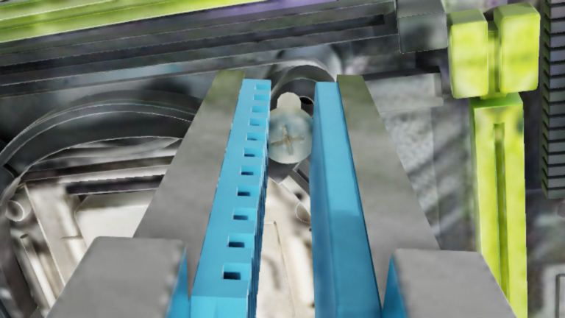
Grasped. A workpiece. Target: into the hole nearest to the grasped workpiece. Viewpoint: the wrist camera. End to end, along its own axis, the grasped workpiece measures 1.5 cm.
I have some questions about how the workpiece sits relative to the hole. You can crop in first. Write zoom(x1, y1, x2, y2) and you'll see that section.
zoom(220, 0, 380, 160)
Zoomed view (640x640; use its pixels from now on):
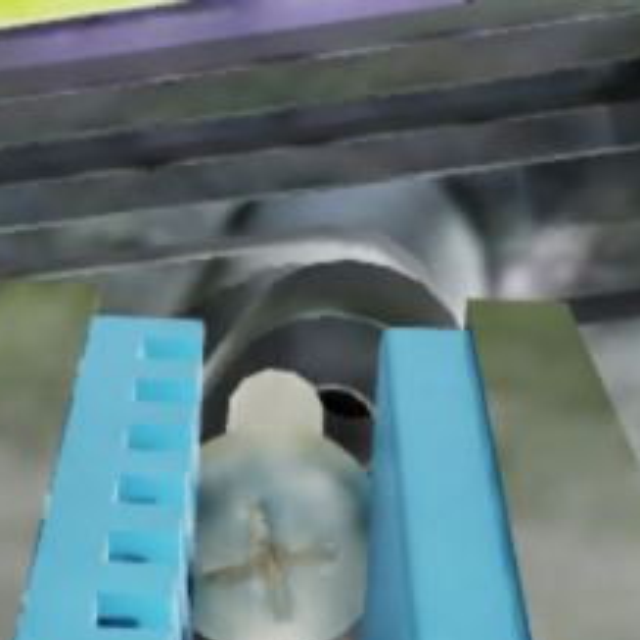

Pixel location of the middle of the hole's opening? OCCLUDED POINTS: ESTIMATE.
(333, 433)

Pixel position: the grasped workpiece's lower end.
(275, 411)

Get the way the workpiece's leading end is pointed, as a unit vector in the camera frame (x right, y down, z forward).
[0.02, -0.44, 0.90]

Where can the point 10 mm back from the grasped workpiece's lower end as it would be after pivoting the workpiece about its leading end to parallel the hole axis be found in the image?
(236, 507)

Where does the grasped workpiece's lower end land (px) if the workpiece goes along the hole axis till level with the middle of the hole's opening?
(302, 343)

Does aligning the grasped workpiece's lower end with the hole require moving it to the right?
yes

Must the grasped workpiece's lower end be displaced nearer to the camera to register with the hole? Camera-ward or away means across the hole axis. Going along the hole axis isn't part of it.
no

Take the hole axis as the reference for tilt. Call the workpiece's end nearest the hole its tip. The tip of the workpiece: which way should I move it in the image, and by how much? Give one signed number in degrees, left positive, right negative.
-7°

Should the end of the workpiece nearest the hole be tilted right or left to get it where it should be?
right

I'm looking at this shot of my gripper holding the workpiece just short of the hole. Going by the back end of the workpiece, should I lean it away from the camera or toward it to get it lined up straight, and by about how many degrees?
Away from the camera, 3°
